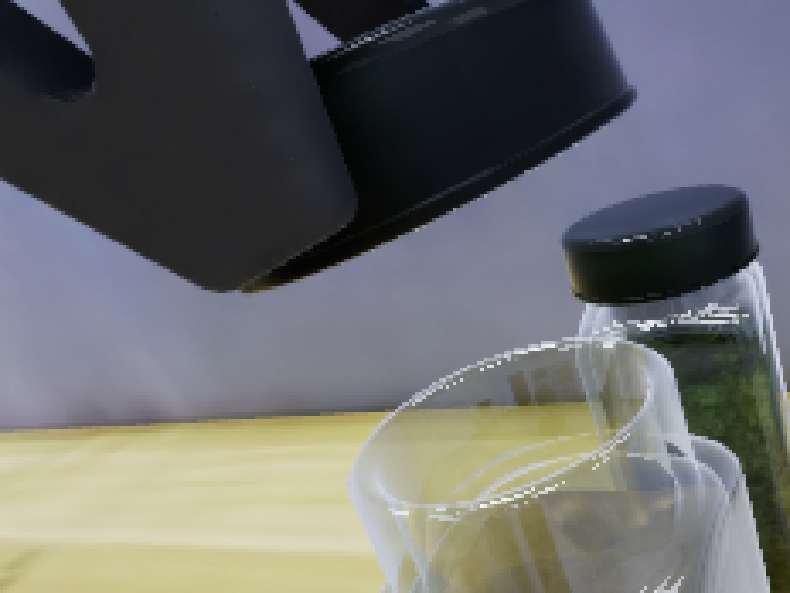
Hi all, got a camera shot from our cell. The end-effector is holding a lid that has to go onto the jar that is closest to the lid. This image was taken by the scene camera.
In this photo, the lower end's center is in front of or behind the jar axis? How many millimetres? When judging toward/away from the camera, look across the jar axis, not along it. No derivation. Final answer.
1.2 mm behind
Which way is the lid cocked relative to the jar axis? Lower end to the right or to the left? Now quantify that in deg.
11° right
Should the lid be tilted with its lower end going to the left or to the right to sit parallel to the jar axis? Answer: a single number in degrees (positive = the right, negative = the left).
-11
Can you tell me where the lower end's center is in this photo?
[450, 184]
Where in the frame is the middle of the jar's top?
[513, 407]
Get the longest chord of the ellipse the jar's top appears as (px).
347
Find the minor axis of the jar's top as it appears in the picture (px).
145
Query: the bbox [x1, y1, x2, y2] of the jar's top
[345, 334, 670, 520]
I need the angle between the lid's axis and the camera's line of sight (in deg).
85
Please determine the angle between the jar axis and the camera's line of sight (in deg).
65
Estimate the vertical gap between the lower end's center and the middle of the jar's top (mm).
26.0
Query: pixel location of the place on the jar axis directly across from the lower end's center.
[437, 189]
